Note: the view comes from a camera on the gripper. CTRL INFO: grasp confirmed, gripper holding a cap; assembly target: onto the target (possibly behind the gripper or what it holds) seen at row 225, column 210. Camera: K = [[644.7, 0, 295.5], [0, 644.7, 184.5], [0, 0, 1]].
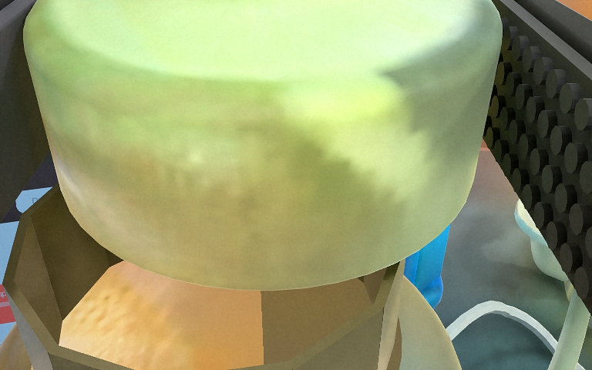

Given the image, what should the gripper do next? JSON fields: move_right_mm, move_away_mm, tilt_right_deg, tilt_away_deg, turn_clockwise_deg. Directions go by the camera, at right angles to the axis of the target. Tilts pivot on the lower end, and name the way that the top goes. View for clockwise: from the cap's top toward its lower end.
{"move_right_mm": -9.7, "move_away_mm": -12.8, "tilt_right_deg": 0, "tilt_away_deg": 0, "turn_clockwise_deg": 0}
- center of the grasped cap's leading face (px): (269, 150)
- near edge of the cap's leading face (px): (287, 294)
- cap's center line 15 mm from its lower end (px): (267, 65)
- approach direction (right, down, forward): [0.00, 0.81, 0.58]
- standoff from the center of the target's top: 4.4 mm
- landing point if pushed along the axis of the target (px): (269, 173)
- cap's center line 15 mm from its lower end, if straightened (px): (266, 65)
